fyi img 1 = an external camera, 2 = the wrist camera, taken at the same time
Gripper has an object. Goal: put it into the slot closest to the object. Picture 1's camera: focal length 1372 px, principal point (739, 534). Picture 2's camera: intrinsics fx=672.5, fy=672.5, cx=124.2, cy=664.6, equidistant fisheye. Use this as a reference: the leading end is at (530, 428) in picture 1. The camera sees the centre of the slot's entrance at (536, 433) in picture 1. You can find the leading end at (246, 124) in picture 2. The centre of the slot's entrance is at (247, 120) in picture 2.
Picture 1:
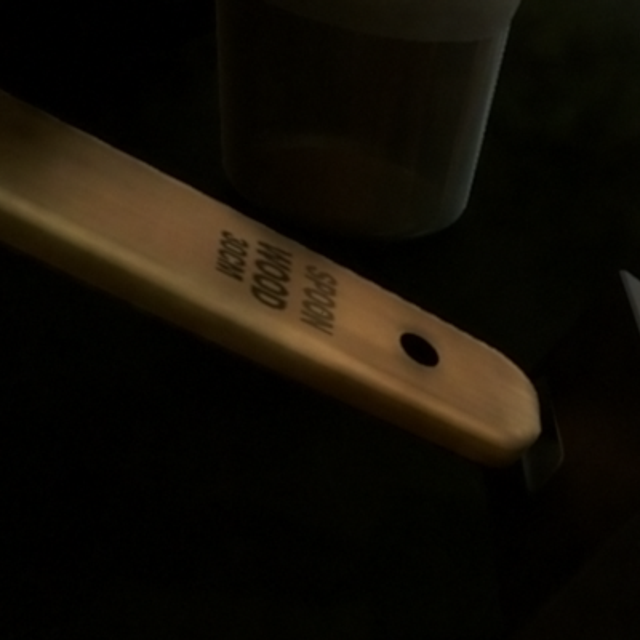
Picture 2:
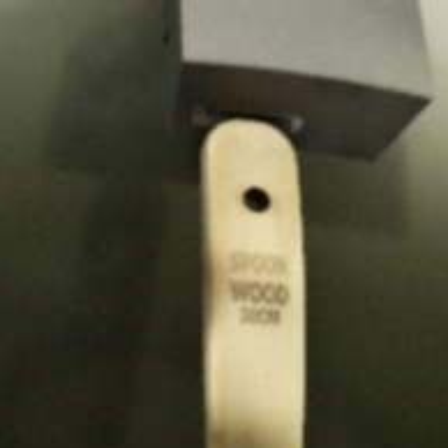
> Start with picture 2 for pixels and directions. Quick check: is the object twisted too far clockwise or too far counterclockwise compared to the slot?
clockwise
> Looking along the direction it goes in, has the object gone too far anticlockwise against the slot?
No
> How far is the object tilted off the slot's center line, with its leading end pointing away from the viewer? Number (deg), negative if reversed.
-4
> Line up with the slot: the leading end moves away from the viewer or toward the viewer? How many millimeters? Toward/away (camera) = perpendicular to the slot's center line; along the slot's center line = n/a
0 mm
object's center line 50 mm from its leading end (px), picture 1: (197, 260)
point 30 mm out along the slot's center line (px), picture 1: (358, 324)
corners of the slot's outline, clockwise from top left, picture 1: (544, 376), (562, 458), (528, 495), (513, 411)
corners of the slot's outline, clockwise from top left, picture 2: (199, 108), (300, 118), (291, 133), (195, 124)
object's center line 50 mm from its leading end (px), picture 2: (255, 332)
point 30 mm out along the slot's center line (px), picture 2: (251, 236)
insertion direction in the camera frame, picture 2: [0.01, -0.96, -0.28]
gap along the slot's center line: 1 mm
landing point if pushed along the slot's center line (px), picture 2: (246, 120)
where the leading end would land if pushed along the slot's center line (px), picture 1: (536, 432)
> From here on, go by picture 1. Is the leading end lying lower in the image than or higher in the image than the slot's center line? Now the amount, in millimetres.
0 mm
